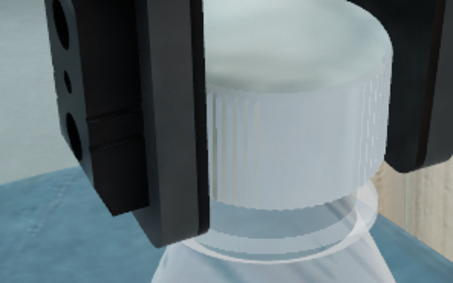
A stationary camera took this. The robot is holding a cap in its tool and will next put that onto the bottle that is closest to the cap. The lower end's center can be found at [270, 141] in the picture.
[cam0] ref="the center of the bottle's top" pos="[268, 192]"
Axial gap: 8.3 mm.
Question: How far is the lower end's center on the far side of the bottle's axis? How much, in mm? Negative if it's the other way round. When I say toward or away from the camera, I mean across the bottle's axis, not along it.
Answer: 0.2
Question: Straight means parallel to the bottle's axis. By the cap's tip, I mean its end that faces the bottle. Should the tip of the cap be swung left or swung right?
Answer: It should be swung right.
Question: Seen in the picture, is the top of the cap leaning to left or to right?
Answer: right
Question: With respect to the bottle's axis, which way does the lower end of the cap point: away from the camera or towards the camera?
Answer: away
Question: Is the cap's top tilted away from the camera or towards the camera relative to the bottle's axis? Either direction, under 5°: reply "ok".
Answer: towards
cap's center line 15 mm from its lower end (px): [272, 50]
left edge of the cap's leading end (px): [158, 140]
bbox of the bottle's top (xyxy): [160, 145, 378, 250]
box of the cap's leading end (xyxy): [158, 84, 384, 212]
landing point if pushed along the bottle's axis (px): [272, 192]
